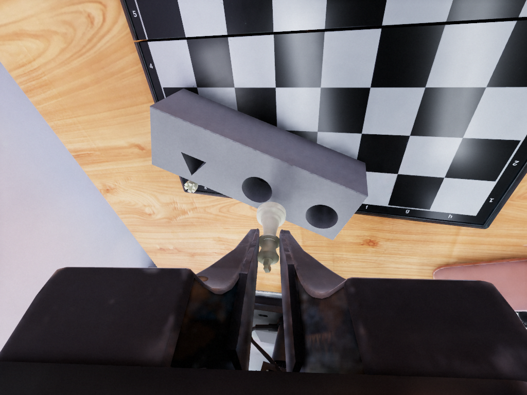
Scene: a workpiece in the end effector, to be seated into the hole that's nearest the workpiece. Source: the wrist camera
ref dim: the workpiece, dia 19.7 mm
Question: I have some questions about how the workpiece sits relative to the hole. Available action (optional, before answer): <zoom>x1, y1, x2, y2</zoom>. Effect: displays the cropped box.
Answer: <zoom>180, 140, 330, 290</zoom>
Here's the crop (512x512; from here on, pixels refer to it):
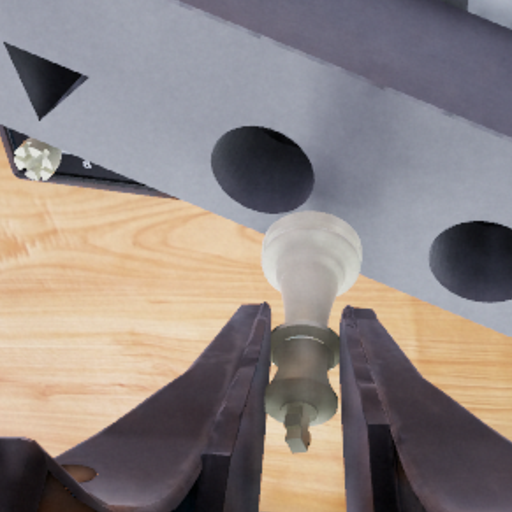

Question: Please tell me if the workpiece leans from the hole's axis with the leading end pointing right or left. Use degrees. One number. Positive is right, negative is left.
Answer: -11

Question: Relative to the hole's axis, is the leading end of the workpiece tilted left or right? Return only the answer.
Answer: Left

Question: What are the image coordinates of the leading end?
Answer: (312, 247)

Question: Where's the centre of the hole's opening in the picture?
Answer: (261, 171)

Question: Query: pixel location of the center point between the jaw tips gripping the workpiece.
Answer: (303, 299)

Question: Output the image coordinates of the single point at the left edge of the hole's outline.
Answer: (212, 149)

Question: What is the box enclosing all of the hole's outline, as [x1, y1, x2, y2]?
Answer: [211, 126, 314, 213]

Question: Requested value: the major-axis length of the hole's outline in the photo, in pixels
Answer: 108 px

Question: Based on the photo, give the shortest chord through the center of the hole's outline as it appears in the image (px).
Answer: 81 px

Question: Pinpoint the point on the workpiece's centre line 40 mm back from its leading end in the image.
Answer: (298, 415)

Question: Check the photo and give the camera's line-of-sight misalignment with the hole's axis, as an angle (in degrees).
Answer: 41 degrees

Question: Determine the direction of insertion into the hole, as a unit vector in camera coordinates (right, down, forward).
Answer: [0.27, -0.60, 0.75]

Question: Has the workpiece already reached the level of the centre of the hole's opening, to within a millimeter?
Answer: No

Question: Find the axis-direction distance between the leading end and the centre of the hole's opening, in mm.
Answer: 17.4 mm

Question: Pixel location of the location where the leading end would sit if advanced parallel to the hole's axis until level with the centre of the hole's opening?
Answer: (332, 194)

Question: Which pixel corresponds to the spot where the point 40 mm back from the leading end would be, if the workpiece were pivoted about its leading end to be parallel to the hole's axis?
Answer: (251, 406)
